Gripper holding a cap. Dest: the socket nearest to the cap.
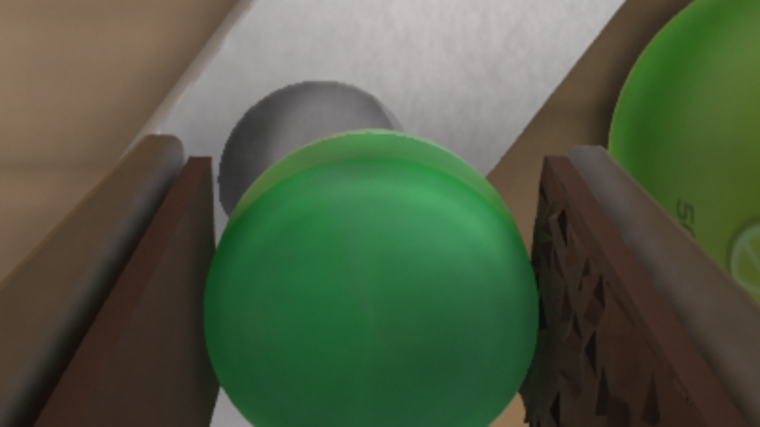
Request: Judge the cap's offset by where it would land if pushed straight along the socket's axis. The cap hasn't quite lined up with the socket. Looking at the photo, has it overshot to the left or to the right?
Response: It has overshot to the left.
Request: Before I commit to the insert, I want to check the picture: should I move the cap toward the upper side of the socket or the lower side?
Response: Move it toward the lower side in the picture.
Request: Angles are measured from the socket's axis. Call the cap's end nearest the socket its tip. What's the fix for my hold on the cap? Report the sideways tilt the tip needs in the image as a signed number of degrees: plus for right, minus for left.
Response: -14°
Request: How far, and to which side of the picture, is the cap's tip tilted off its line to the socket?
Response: 14° to the right
